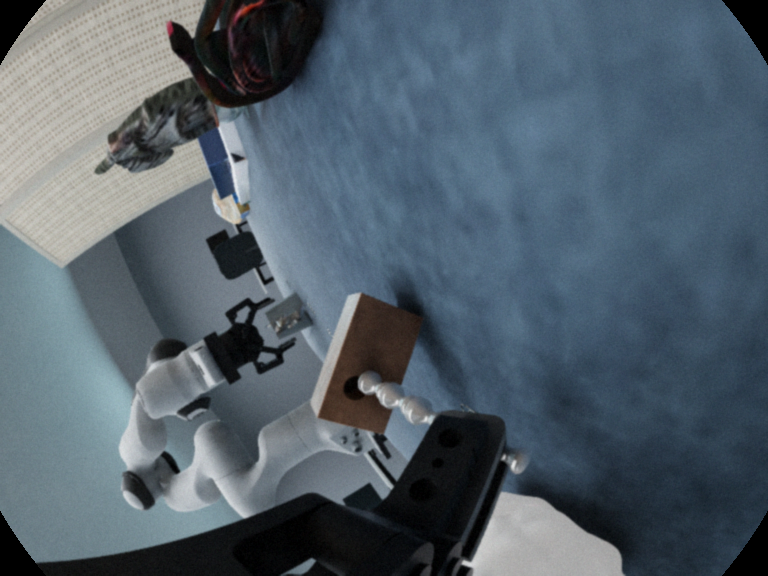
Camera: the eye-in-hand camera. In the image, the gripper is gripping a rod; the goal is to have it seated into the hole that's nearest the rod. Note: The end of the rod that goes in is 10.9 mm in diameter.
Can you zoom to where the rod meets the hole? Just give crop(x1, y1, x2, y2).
crop(350, 330, 450, 430)
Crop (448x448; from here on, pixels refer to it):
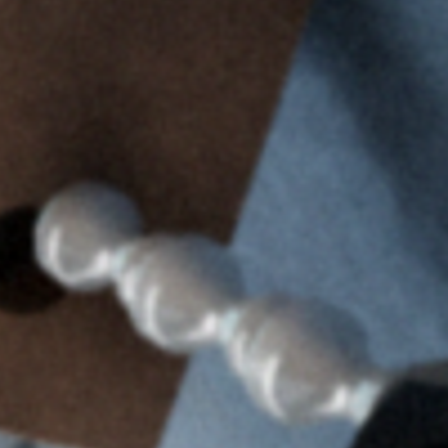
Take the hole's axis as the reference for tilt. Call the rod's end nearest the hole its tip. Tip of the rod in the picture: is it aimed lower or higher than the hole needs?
higher
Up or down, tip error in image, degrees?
Up 9°
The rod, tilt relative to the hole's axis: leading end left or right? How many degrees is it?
left, 17°
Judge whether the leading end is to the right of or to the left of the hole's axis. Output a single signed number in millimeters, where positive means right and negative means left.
4.8
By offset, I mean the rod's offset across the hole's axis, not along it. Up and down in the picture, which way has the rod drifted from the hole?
Up
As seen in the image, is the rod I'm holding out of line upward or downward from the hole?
upward
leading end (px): (76, 229)
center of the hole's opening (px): (25, 261)
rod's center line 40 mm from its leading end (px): (358, 385)
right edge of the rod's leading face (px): (120, 220)
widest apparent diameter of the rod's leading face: 106 px
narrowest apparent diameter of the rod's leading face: 81 px
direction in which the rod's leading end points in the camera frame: [-0.60, -0.09, 0.79]
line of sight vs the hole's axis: 21°
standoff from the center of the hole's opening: 2.3 mm
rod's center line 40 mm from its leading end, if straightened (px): (241, 336)
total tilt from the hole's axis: 19°
